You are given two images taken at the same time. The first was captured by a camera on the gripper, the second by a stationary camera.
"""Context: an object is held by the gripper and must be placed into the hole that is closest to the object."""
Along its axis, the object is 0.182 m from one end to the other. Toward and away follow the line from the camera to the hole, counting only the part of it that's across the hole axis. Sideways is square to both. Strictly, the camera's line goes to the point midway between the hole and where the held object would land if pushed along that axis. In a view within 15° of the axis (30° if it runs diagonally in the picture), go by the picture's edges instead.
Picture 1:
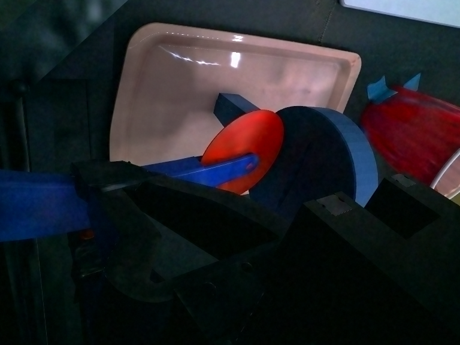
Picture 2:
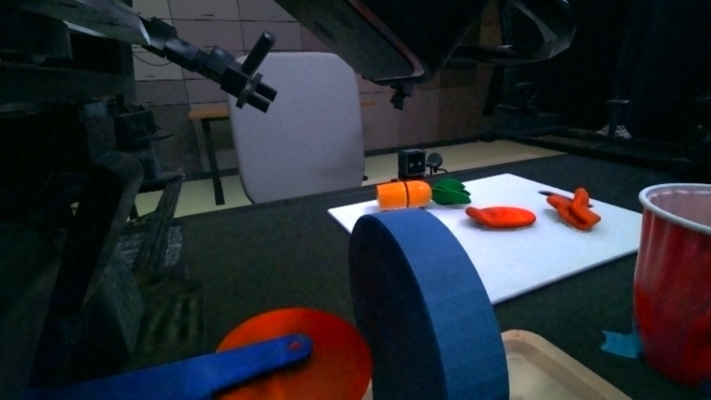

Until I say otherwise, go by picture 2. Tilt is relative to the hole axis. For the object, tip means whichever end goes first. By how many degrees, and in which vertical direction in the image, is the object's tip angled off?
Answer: 5° down
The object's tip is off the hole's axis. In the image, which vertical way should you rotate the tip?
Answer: Up
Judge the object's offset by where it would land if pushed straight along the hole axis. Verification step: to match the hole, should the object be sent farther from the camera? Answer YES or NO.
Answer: NO
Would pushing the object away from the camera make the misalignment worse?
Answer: Yes
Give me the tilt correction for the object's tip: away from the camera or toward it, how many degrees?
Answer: Toward the camera, 5°
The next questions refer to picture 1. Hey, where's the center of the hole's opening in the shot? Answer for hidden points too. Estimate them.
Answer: [291, 180]
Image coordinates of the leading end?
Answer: [278, 152]
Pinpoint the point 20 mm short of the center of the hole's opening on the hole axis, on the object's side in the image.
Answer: [266, 182]
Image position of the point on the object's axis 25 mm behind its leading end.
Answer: [248, 157]
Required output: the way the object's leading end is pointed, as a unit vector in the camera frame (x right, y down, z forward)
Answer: [0.75, -0.14, 0.65]
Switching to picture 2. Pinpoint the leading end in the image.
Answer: [367, 345]
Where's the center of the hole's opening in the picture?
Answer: [382, 328]
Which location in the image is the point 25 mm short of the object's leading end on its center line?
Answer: [307, 356]
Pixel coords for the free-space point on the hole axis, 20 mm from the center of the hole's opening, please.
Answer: [330, 342]
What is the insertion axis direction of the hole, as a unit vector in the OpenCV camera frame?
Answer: [0.95, -0.14, 0.28]
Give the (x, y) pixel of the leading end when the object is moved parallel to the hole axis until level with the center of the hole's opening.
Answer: [374, 343]
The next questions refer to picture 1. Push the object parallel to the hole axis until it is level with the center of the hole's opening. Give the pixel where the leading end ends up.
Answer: [282, 152]
